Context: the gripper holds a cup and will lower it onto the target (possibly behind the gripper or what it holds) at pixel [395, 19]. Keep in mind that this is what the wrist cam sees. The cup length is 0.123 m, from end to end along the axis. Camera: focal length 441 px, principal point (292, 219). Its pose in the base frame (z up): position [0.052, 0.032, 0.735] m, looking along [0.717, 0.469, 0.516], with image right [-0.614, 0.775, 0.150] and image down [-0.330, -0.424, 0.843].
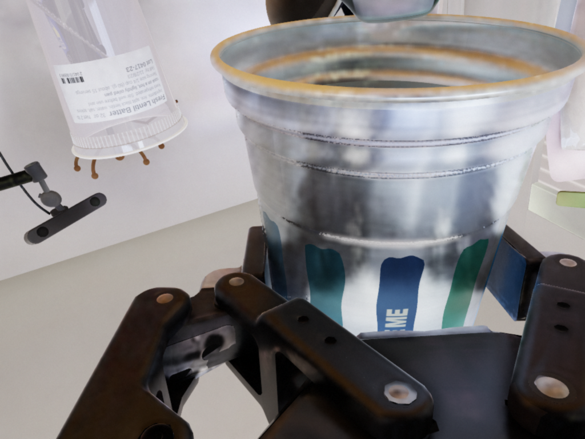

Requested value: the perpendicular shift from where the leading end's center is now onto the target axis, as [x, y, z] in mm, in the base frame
[-5.6, -3.6, 0.0]

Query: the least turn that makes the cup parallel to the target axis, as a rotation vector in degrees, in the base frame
[-4, -5, 0]

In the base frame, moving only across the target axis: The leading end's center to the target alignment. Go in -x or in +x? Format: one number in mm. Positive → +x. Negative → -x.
-5.6

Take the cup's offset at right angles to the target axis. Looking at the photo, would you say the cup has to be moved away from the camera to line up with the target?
No
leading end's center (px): (388, 38)
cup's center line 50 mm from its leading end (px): (377, 199)
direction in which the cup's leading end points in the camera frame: [-0.04, -0.84, -0.53]
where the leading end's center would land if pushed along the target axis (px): (387, 16)
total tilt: 6.3°
